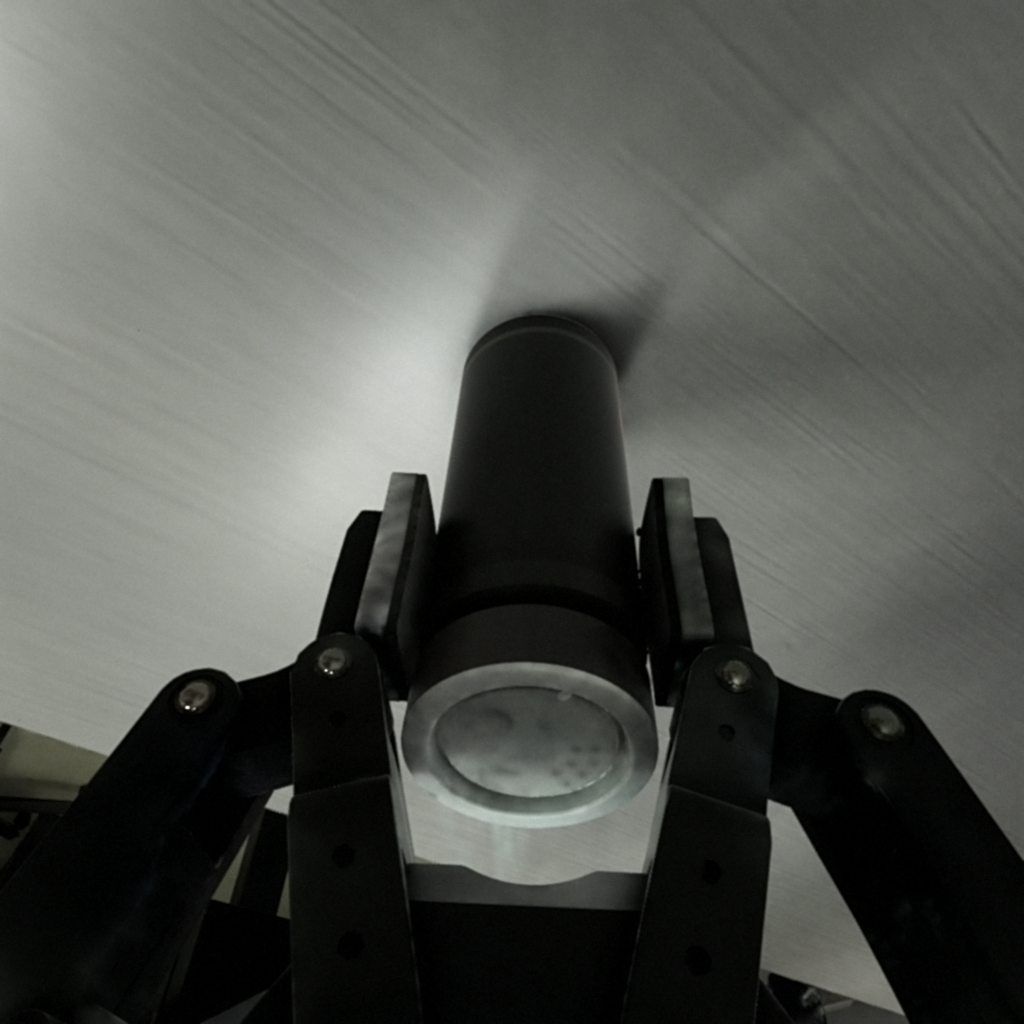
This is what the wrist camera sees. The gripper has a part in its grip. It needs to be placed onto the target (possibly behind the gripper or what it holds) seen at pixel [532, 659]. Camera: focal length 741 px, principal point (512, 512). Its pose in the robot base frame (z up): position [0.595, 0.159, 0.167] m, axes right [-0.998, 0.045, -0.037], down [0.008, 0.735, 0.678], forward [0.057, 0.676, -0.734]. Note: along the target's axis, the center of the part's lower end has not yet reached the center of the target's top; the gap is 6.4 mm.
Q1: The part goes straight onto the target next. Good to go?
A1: No. Tilt the part's rear end 7 degrees away from the camera, pivoting on its leading end. Then guide it straight on.
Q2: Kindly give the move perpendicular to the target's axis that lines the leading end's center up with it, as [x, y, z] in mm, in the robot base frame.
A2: [-0.2, -0.2, 0.0]
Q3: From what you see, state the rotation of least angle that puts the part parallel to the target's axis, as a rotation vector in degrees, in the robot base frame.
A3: [-7, 0, 0]
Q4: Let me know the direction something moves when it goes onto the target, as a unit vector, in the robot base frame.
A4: [0.00, 0.00, -1.00]
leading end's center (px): (531, 691)
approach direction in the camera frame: [0.04, -0.68, 0.73]
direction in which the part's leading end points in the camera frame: [0.05, -0.58, 0.81]
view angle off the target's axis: 54 degrees
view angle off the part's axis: 49 degrees
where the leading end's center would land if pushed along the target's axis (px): (531, 660)
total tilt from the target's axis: 7 degrees
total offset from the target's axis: 0.3 mm
